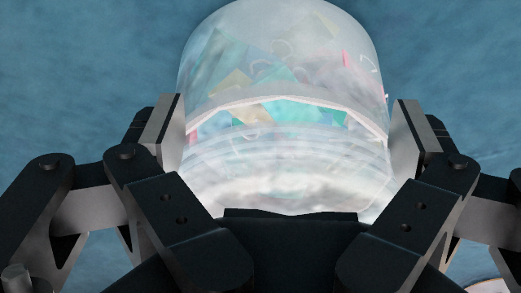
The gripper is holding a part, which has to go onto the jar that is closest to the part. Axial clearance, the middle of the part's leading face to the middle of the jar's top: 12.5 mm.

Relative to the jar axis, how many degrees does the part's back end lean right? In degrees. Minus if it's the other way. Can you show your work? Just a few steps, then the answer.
Leading end at (283, 200)
10 mm back along its center line: (283, 222)
If it were straight, that would be at (284, 221)
The difference has a component of 0.4 px left
At about 2.55 px/mm, that's 0.4 / 2.55 = 0.2 mm
Its back end leans asin(0.2 / 10) = 1° that way, so its leading end points right
Answer: -1

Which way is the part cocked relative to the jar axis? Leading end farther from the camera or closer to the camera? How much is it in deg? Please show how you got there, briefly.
Leading end at (283, 200)
10 mm back along its center line: (283, 222)
If it were straight, that would be at (284, 221)
The difference has a component of 0.8 px farther from the camera
At about 1.36 px/mm, that's 0.8 / 1.36 = 0.6 mm
Its back end leans asin(0.6 / 10) = 3° that way, so its leading end points closer to the camera
Answer: closer, 3°

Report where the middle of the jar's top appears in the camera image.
(279, 176)

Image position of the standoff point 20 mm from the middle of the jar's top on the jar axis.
(280, 216)

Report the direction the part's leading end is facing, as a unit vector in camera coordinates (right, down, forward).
[0.03, -0.80, 0.60]

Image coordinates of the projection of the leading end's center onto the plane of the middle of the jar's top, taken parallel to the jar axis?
(283, 175)
